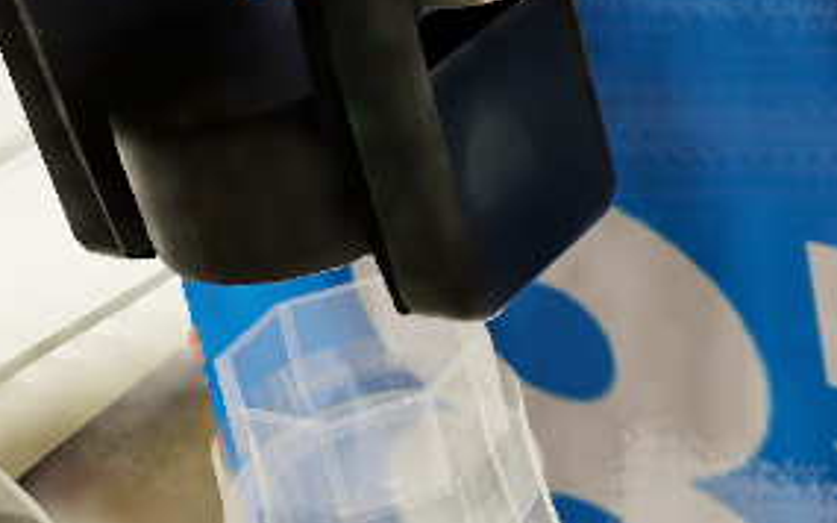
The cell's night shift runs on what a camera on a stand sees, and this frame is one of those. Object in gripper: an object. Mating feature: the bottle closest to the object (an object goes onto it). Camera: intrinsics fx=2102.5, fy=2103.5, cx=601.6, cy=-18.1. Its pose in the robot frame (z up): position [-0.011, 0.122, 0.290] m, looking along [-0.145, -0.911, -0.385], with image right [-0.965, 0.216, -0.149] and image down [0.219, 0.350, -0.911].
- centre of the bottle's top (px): (350, 346)
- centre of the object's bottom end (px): (331, 185)
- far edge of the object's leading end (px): (316, 117)
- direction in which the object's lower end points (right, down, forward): [0.27, 0.89, 0.36]
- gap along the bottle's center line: 17 mm
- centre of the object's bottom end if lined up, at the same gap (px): (309, 170)
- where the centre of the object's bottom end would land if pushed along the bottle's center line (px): (372, 364)
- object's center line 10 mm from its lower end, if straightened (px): (307, 76)
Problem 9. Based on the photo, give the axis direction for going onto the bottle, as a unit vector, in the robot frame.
[0.00, 0.00, -1.00]
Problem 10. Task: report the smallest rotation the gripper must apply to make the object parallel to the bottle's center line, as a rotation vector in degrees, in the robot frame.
[-2, -7, 0]
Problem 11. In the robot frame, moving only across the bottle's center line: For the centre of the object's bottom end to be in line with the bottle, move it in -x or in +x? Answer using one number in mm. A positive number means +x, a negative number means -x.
2
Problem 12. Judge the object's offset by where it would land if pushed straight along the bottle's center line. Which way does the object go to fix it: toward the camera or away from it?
Away from the camera, 4 mm.
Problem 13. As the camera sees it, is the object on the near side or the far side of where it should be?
the near side
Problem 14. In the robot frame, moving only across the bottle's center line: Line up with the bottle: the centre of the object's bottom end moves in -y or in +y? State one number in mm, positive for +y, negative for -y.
-4
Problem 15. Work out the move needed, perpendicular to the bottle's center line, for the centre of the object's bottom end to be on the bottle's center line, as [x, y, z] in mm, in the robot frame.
[1.5, -3.6, 0.0]
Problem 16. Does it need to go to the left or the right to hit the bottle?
left
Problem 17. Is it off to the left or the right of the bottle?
right
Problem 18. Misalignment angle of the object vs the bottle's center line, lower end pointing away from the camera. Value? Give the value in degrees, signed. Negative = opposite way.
-2
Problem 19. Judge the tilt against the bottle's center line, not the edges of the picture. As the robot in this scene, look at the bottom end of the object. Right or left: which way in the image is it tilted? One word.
right
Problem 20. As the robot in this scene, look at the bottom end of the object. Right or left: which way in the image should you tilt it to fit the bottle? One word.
left
